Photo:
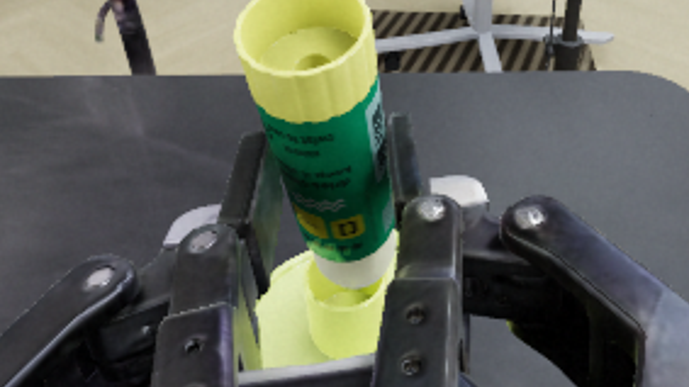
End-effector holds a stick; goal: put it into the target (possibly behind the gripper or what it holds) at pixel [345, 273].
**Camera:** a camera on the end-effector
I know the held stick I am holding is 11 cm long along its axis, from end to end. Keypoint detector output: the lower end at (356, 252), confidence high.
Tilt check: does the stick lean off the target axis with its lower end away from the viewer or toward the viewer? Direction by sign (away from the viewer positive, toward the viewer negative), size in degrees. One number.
14
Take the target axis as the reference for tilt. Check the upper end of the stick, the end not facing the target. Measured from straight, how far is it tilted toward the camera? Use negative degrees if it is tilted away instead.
14°
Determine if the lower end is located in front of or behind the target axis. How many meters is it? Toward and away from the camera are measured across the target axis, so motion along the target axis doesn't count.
in front, 0.0084 m
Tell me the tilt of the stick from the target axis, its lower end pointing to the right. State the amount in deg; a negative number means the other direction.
4
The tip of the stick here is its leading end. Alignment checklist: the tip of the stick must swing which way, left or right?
left
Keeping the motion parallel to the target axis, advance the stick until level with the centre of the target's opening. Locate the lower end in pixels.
(359, 291)
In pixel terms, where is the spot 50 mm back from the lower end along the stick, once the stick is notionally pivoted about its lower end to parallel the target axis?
(347, 137)
